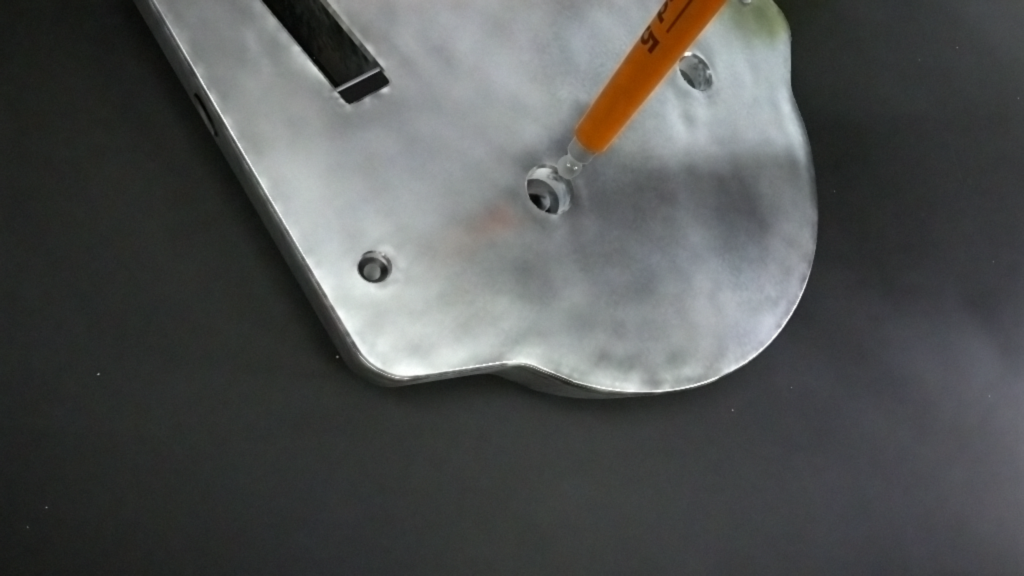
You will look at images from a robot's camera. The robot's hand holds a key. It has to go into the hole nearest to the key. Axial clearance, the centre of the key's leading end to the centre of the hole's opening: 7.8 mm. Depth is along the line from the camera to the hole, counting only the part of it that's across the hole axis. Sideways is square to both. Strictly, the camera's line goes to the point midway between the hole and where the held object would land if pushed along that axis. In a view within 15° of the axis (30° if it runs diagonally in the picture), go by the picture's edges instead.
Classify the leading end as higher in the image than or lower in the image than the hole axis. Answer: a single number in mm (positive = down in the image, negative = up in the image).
-0.6

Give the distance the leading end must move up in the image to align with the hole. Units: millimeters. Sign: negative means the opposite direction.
-0.6

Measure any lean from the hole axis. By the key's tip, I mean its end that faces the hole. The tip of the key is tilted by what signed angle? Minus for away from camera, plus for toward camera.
+9°

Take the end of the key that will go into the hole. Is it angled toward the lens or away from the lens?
Toward the lens

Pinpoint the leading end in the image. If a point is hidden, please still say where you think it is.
(565, 172)

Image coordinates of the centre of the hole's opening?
(550, 189)

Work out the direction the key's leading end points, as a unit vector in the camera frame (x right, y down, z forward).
[-0.39, 0.43, 0.82]

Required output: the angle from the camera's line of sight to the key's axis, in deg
49°

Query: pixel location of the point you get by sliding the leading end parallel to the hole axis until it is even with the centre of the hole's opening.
(549, 186)

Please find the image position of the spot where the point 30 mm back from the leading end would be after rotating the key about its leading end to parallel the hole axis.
(647, 95)
